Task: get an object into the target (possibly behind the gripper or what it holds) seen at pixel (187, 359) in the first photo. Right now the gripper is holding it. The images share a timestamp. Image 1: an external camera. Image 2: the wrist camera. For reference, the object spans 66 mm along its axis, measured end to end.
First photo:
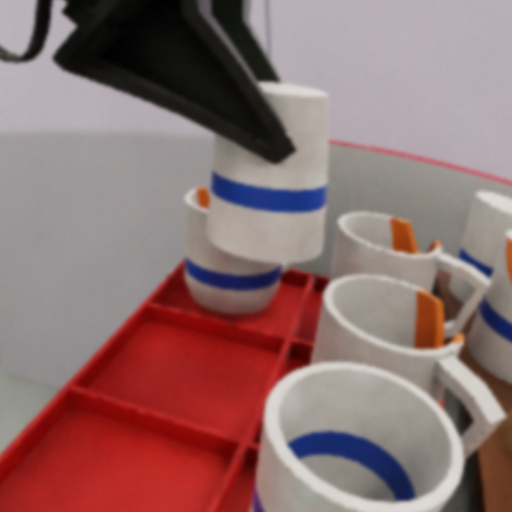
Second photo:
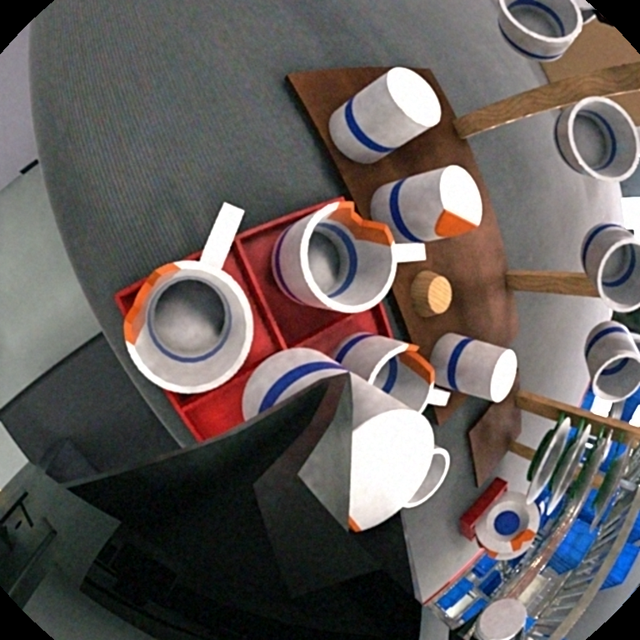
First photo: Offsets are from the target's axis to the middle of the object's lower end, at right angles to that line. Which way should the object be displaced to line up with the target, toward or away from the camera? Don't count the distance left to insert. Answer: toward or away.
toward
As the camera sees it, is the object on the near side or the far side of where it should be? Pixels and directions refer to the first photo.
the far side
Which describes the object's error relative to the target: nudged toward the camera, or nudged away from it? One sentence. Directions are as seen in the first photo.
It's nudged away from the camera.
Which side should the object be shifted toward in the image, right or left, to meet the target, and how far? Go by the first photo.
Left, 30.6 mm
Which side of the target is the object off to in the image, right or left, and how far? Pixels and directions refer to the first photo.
Right, 30.6 mm
